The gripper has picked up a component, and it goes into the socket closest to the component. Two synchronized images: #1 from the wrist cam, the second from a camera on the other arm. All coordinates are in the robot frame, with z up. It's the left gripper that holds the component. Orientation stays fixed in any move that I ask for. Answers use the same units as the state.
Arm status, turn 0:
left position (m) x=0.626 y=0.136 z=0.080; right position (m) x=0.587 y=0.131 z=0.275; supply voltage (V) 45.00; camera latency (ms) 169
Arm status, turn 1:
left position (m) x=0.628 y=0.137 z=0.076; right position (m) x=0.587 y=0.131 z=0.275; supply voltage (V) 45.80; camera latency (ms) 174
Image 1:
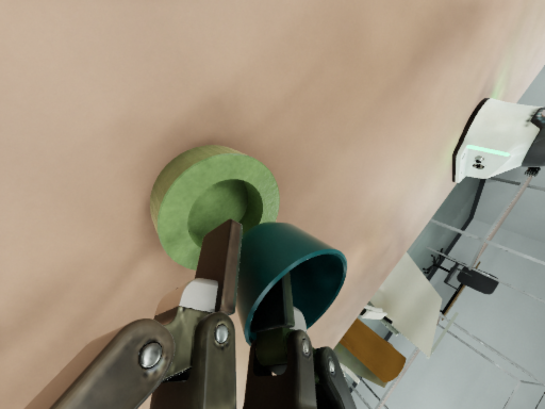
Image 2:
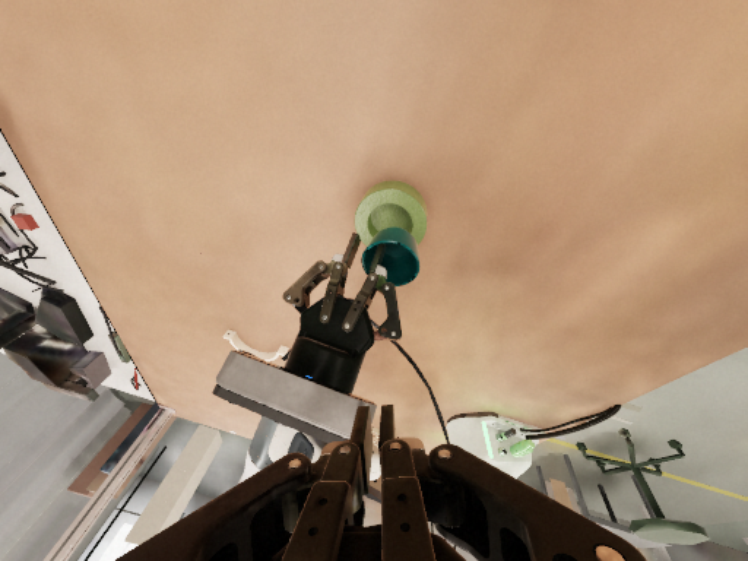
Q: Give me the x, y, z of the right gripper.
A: x=0.587 y=0.131 z=0.275
